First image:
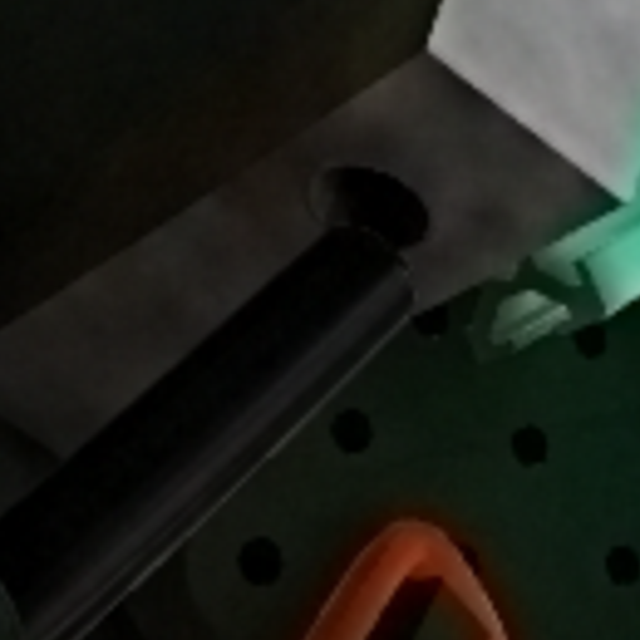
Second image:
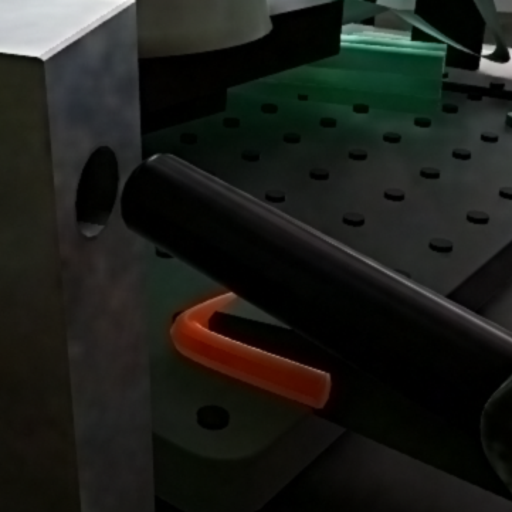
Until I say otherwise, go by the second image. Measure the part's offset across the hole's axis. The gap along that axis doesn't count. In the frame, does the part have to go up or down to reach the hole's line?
It has to go down in the frame.

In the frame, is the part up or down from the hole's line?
It's up from the line in the frame.

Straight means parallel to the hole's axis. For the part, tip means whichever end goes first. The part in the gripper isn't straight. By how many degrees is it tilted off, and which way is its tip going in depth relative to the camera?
15°, tip away from the camera

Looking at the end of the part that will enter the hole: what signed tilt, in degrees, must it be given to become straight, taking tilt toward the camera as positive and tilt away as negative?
15°

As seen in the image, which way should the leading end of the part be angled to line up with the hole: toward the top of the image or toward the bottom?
bottom

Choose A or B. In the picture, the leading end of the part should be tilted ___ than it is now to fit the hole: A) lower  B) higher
A

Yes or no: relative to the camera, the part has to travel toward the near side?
Yes

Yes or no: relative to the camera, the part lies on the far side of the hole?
Yes
